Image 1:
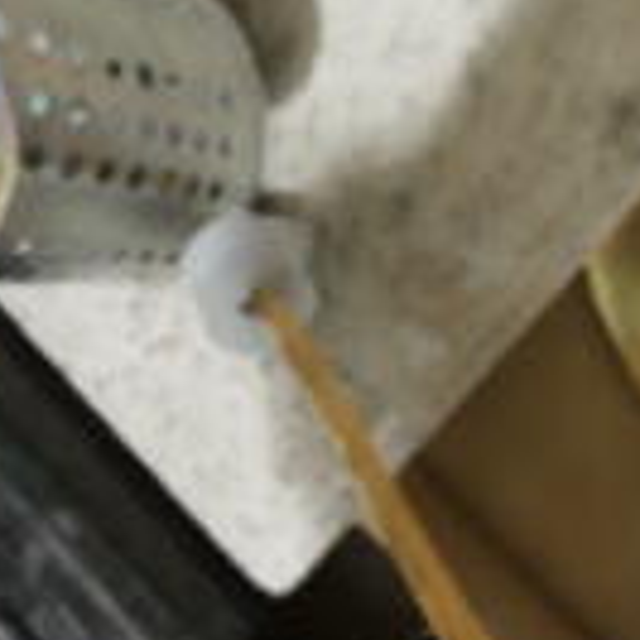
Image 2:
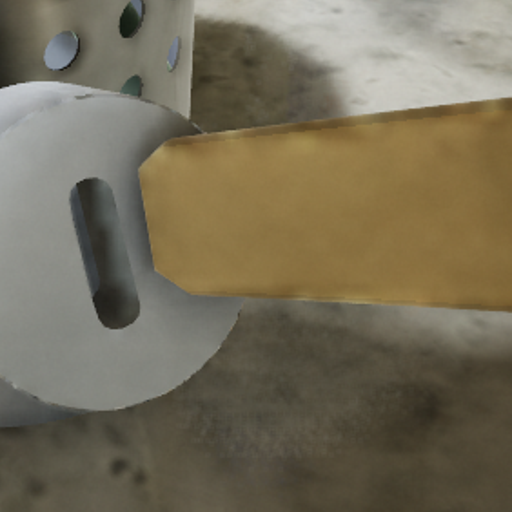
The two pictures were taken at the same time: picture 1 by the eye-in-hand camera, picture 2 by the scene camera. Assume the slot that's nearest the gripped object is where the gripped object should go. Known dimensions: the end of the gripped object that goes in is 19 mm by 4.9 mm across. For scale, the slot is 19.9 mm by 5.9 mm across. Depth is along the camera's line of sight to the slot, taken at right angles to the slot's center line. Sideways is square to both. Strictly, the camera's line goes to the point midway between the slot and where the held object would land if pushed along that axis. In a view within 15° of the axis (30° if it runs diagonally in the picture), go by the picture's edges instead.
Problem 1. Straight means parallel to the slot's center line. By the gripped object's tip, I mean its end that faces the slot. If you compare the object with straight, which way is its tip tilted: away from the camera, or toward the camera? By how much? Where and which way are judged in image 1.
Away from the camera, 11 degrees

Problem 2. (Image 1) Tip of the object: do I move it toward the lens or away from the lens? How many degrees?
Toward the lens, 11°

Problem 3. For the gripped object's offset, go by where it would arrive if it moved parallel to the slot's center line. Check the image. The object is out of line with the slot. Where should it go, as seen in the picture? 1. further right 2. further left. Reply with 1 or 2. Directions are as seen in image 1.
2

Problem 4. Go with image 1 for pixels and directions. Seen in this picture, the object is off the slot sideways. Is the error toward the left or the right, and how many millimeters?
Toward the right, 4.0 mm

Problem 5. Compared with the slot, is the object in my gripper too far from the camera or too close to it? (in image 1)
It's too close to the camera.

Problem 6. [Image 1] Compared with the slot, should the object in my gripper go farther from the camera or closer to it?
It should go farther from the camera.

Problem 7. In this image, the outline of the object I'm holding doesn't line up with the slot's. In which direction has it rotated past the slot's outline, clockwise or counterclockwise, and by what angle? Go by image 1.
Clockwise, 8°.
